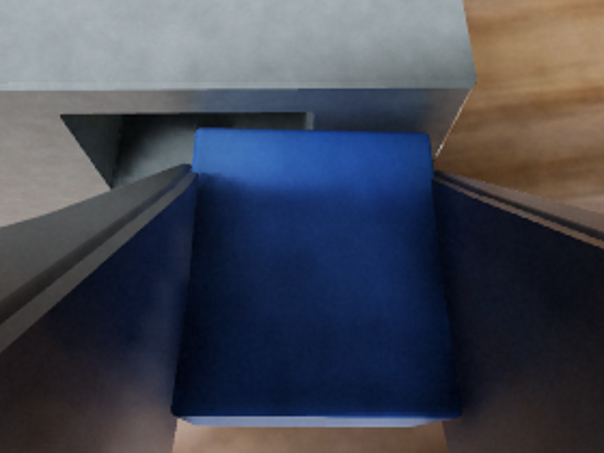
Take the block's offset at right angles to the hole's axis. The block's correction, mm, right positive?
-13.1 mm
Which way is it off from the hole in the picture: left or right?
Right
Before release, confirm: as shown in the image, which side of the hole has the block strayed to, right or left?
Right
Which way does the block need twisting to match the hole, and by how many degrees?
Counterclockwise, 2.1°
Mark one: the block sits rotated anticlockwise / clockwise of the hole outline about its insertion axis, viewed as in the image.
clockwise
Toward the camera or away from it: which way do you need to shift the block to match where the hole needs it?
Toward
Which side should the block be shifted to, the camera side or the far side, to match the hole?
The camera side, 1.3 mm.
